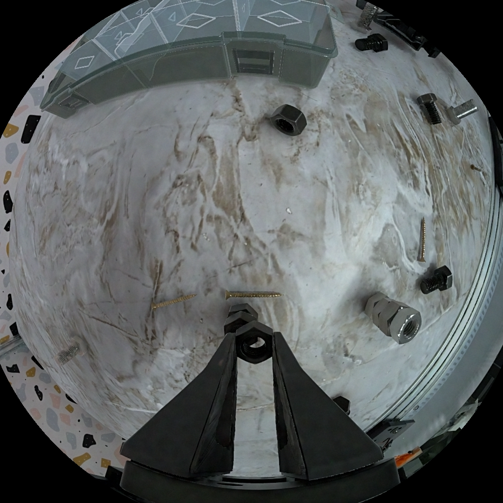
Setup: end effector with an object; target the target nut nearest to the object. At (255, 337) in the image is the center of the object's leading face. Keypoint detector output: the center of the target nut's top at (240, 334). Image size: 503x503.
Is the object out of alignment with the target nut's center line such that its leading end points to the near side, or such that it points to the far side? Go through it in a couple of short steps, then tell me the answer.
Leading end at (255, 337)
10 mm back along its center line: (254, 345)
If it were straight, that would be at (254, 347)
The difference has a component of 1.7 px to the near side
At about 1.44 px/mm, that's 1.7 / 1.44 = 1.2 mm
Its rear end leans asin(1.2 / 10) = 7° that way, so its leading end points to the far side
So: far side

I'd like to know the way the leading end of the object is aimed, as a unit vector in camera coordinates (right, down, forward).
[0.04, -0.01, 1.00]

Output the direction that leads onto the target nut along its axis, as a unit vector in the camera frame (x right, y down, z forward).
[0.04, -0.13, 0.99]

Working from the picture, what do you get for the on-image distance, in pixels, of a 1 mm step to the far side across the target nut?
1.3

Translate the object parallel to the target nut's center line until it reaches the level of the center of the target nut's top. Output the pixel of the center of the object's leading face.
(255, 332)
